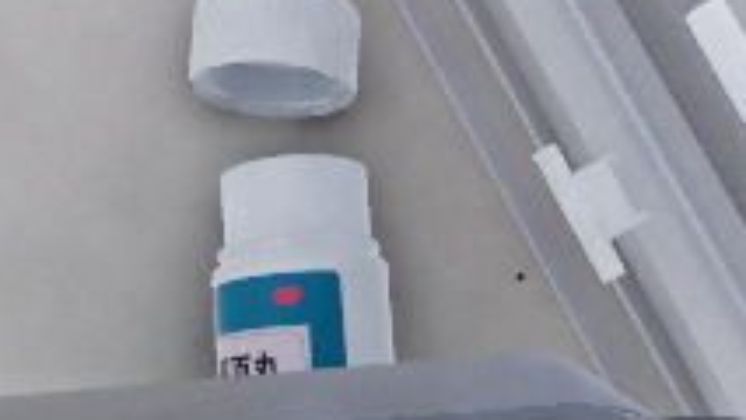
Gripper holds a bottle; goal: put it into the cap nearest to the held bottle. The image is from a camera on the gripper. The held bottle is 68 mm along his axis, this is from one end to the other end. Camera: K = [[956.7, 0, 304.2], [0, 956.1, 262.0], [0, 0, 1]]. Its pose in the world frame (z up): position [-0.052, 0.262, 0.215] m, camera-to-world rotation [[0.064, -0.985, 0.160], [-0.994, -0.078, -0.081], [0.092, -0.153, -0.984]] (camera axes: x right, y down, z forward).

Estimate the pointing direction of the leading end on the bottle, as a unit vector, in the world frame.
[0.99, 0.13, -0.03]
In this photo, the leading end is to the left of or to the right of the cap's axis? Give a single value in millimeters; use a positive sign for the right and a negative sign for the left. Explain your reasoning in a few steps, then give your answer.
Leading end at (293, 175), cap at (272, 90)
Gap along the axis ≈ 18.0 mm
Pushed straight in, it lands at (298, 95)
Its miss has a component of 26.9 px to the right
Scale that way ≈ 4.65 px/mm
Offset = 26.9 / 4.65 = 5.8 mm
Final answer: 5.8
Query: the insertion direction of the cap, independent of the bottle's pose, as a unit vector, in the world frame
[1.00, 0.00, 0.00]
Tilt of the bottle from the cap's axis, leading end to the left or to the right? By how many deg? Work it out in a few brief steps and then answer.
Leading end at (293, 175)
30 mm back along its center line: (302, 315)
If it were straight, that would be at (284, 315)
The difference has a component of 18.6 px to the right
At about 4.81 px/mm, that's 18.6 / 4.81 = 3.9 mm
Its back end leans asin(3.9 / 30) = 7° that way, so its leading end points to the left
Final answer: 7° left
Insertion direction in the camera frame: [0.06, -0.99, 0.16]
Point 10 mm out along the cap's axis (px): (269, 135)
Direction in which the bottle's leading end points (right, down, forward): [-0.07, -0.98, 0.17]
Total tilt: 8°
